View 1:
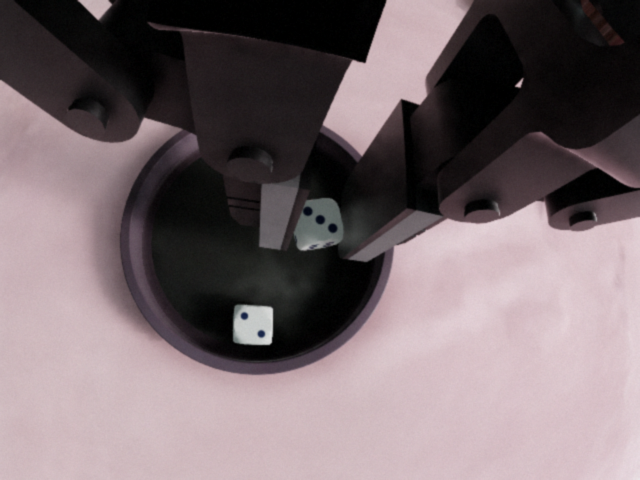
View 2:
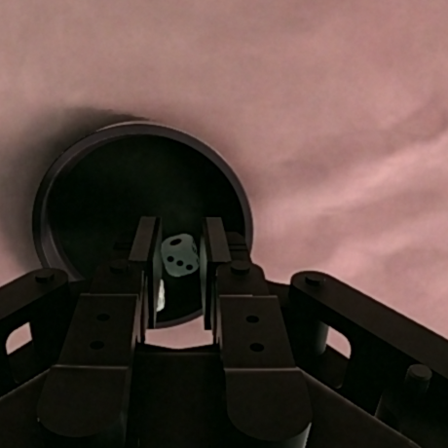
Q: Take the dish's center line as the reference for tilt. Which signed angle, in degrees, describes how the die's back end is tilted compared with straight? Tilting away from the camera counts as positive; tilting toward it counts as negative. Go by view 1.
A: -5°
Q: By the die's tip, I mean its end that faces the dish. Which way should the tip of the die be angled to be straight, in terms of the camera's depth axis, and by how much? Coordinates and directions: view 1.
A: Toward the camera, 5°
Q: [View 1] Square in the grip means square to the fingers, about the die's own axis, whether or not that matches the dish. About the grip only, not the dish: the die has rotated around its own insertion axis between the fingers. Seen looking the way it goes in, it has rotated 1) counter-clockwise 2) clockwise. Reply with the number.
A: 1
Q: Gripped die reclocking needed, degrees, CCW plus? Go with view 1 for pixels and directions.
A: -18°
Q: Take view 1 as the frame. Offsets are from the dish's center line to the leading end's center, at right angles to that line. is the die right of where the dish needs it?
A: yes
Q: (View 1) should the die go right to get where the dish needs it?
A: no
